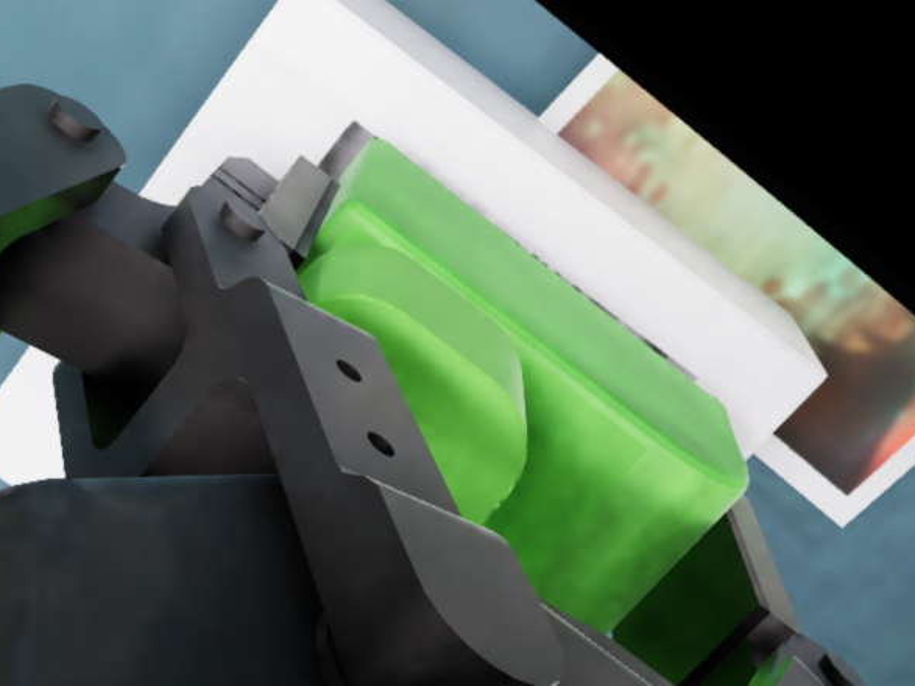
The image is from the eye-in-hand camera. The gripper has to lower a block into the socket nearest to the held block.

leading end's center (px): (414, 429)
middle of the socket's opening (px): (397, 408)
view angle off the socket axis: 26°
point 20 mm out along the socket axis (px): (388, 470)
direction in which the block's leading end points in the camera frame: [0.07, -0.26, 0.96]
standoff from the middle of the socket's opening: 12 mm
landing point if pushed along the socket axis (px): (418, 394)
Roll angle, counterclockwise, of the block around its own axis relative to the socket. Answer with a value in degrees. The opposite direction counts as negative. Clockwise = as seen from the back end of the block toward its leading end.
-1
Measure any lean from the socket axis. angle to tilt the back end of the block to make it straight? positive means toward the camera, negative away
-3°
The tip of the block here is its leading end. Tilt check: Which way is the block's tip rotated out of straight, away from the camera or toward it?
The tip is rotated 3° away from the camera.
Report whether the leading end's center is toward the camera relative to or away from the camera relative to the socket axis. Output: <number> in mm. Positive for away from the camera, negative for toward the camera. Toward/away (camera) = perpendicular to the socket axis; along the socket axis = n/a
-3
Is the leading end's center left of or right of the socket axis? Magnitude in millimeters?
right, 3 mm
